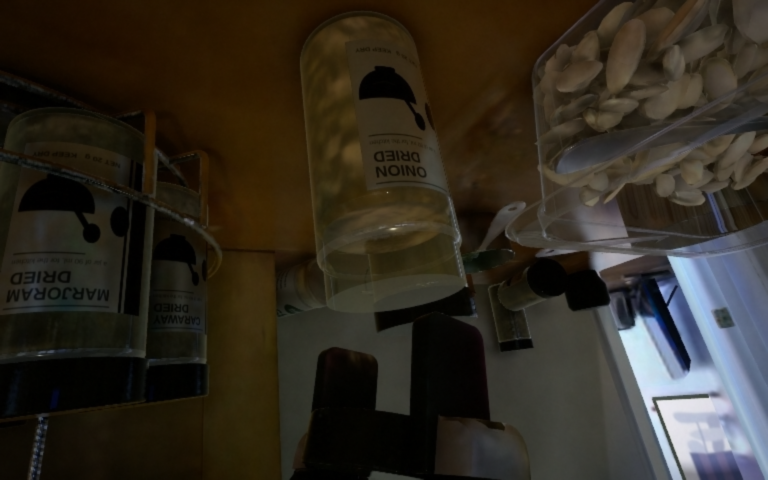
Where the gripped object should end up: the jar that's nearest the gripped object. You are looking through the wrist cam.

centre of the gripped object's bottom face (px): [388, 426]
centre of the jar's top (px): [396, 296]
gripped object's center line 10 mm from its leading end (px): [383, 465]
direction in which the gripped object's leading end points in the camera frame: [0.14, -0.82, 0.55]
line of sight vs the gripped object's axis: 81.9°
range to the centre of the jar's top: 11.0 cm
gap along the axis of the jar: 33.5 mm
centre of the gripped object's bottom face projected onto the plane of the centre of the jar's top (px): [372, 310]
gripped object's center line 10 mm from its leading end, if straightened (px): [393, 465]
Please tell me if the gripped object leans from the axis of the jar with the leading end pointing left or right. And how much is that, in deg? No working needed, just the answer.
right, 15.5°
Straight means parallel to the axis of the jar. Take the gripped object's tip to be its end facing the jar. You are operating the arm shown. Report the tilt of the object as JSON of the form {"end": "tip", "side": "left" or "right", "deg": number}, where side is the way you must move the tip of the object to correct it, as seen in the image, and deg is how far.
{"end": "tip", "side": "left", "deg": 15.5}
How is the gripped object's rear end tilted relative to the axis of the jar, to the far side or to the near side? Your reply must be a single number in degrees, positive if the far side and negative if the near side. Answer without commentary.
-13.5
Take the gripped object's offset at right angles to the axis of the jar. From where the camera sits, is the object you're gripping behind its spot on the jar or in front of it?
Behind
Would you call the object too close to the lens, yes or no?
No
